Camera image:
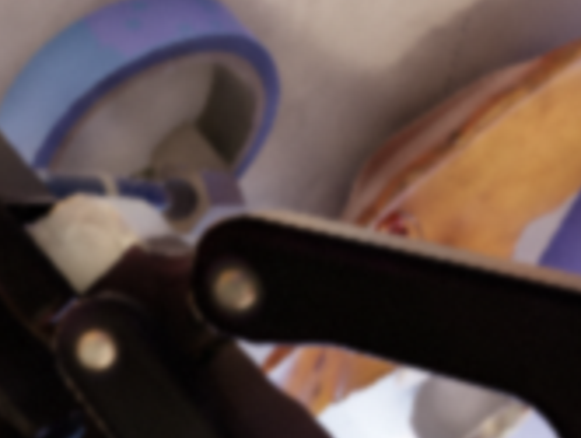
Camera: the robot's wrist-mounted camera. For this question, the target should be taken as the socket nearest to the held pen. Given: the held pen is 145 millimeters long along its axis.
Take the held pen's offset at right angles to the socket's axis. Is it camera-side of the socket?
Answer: No.
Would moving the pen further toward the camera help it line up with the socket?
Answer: Yes
